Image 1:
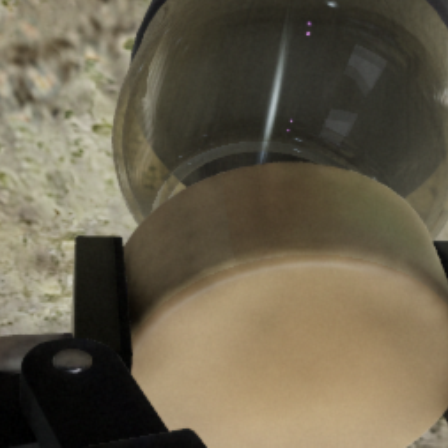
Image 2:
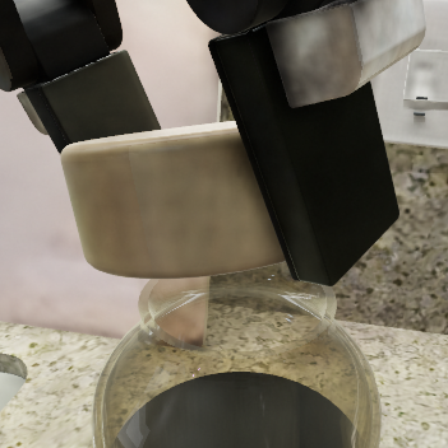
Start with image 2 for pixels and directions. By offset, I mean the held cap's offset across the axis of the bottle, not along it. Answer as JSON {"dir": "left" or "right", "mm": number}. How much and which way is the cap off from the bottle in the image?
{"dir": "left", "mm": 3}

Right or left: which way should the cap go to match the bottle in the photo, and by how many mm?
Right, 3 mm

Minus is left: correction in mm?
3 mm

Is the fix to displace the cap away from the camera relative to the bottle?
Yes

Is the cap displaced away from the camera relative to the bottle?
No

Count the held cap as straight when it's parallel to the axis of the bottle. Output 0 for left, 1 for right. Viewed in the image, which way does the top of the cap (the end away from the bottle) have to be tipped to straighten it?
1

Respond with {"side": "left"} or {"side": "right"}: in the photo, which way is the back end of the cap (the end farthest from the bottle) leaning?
{"side": "left"}

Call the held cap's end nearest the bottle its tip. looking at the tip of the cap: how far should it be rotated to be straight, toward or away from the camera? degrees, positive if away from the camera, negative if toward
+12.2°

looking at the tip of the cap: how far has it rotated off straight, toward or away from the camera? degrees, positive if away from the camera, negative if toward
-12.2°

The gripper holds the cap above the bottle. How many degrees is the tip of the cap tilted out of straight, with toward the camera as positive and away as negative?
+12.2°
